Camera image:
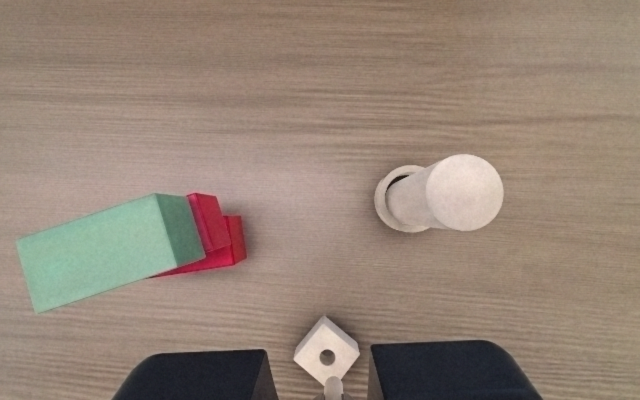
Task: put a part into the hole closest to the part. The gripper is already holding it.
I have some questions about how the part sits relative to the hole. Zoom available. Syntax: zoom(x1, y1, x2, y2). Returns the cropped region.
zoom(280, 300, 380, 400)
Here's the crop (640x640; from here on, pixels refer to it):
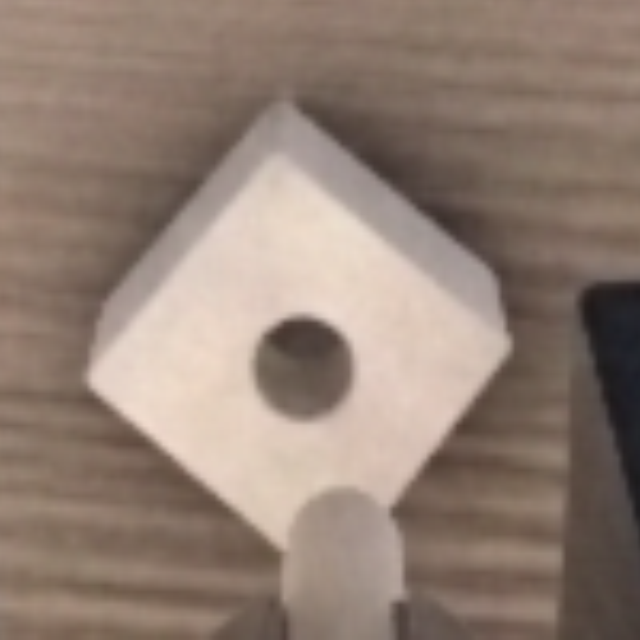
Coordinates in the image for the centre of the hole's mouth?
x=304, y=370
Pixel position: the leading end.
x=343, y=548
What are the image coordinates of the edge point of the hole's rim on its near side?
x=303, y=318
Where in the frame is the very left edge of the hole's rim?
x=253, y=369
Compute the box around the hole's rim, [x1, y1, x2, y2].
[254, 318, 354, 421]
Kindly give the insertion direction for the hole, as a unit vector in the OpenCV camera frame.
[0.03, 0.05, 1.00]
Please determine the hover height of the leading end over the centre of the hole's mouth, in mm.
32.9
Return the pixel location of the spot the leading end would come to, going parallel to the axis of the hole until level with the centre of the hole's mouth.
x=339, y=361
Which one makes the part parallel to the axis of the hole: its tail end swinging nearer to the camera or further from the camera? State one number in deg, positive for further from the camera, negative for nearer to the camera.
+9
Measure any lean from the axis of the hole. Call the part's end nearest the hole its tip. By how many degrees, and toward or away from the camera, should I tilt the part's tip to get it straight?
9 degrees, toward the camera.
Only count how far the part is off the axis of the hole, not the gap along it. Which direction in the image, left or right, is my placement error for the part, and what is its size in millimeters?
Right, 3.3 mm
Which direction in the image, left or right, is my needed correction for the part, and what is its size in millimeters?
Left, 3.3 mm
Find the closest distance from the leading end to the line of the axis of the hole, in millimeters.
3.4
